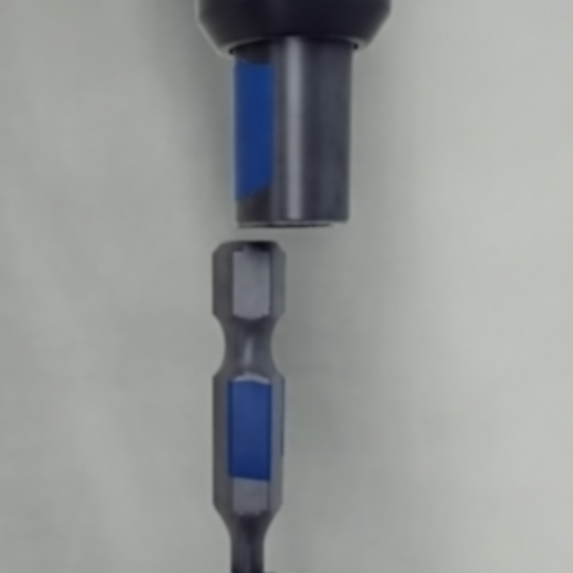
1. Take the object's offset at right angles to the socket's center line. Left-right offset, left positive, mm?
3.9 mm
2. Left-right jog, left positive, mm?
-3.9 mm
